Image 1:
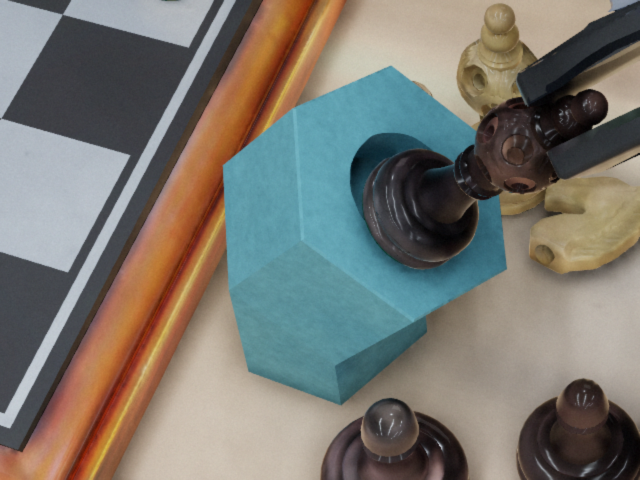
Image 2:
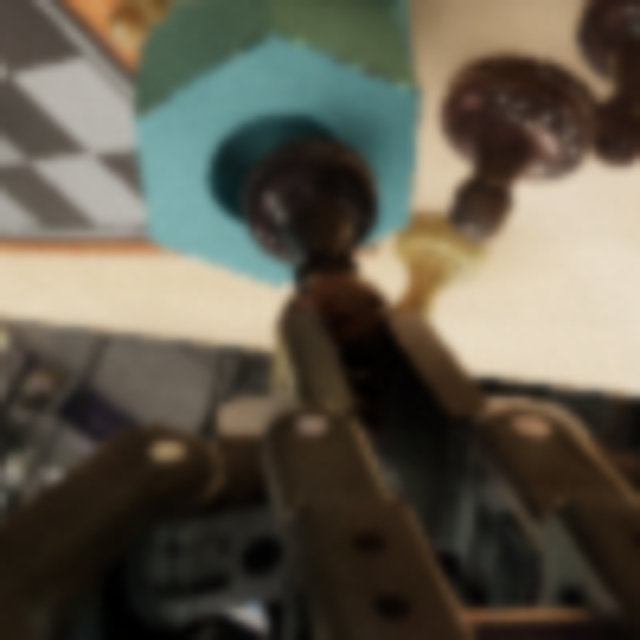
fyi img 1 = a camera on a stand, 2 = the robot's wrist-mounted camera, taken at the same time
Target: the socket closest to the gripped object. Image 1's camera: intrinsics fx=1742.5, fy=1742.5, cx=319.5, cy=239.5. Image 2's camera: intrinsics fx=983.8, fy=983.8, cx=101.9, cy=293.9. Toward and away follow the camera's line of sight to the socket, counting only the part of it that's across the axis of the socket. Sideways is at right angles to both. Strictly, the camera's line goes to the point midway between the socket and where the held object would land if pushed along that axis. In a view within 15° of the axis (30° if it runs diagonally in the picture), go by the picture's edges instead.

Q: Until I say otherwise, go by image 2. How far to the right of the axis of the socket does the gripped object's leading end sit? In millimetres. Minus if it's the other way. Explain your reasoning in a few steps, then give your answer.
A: Leading end at (307, 193), socket at (277, 174)
Gap along the axis ≈ 2.4 mm
Pushed straight in, it lands at (306, 186)
Its miss has a component of 27.1 px to the right
Scale that way ≈ 4.84 px/mm
Offset = 27.1 / 4.84 = 5.6 mm
Final answer: 5.6

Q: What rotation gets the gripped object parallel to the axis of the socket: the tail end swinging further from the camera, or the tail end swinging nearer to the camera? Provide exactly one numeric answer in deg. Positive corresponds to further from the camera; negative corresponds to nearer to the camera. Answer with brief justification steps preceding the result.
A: If it were straight, the gripped object would be seen about 37° from end-on
It's seen about 36° from end-on
Its tail end leans 37 - 36 = 1° nearer to the camera, so its leading end points further from the camera
Final answer: 1

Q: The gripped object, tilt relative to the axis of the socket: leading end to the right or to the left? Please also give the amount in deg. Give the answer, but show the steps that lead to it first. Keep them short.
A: Leading end at (307, 193)
50 mm back along its center line: (341, 359)
If it were straight, that would be at (337, 365)
The difference has a component of 4.6 px to the right
At about 5.96 px/mm, that's 4.6 / 5.96 = 0.8 mm
Its tail end leans asin(0.8 / 50) = 1° that way, so its leading end points to the left
Final answer: 1 degree left

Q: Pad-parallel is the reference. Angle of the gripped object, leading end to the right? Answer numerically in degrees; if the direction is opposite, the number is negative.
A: 1

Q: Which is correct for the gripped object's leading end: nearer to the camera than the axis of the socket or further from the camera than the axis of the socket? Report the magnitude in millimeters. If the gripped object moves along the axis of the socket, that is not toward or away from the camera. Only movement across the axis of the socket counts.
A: 4.3 mm further
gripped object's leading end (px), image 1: (410, 213)
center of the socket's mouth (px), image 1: (403, 189)
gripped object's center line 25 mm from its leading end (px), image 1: (473, 175)
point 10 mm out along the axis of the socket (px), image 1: (426, 173)
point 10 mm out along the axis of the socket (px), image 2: (281, 203)
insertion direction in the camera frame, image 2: [0.05, -0.67, 0.74]
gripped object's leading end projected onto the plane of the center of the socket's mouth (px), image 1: (405, 217)

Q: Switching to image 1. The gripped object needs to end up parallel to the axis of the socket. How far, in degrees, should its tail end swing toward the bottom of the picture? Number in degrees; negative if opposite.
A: -1

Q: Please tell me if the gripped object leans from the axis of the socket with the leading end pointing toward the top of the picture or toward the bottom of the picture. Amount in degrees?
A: 1 degree up
